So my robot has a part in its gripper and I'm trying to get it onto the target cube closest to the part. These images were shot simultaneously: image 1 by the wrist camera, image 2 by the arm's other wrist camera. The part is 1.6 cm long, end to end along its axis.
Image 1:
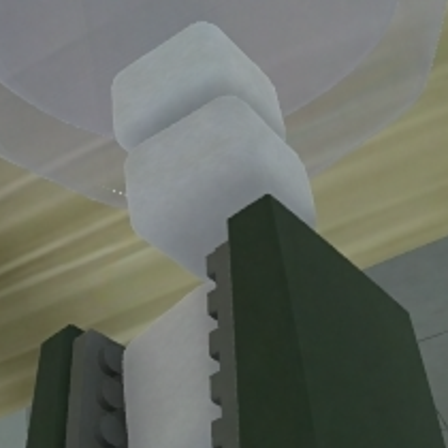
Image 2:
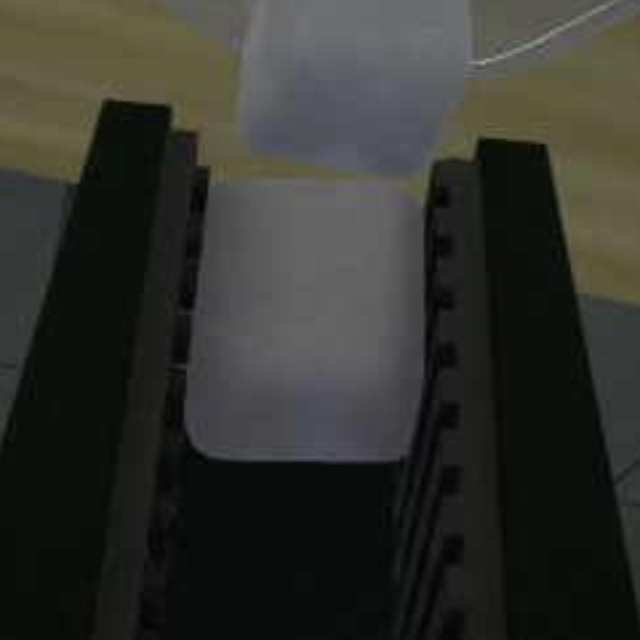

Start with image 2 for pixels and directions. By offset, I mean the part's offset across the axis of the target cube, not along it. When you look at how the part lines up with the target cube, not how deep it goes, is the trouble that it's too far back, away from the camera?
No
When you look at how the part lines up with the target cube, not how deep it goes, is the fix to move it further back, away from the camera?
Yes
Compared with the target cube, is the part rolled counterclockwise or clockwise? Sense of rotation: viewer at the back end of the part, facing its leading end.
counterclockwise
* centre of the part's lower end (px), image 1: (208, 322)
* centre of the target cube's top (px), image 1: (228, 237)
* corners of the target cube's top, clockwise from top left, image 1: (128, 236), (249, 169), (322, 240), (210, 294)
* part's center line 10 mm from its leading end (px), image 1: (220, 412)
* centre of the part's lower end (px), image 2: (311, 216)
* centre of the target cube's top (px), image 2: (350, 123)
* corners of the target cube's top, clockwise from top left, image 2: (277, 45), (473, 81), (417, 193), (236, 162)
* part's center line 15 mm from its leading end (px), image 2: (299, 411)
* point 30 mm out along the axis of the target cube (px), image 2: (339, 503)
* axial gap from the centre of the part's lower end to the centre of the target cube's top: 10 mm
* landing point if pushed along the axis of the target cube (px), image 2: (317, 103)
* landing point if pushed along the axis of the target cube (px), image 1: (196, 242)
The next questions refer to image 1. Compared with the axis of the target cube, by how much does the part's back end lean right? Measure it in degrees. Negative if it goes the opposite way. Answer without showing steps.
-1
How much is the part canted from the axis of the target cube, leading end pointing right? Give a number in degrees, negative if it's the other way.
1
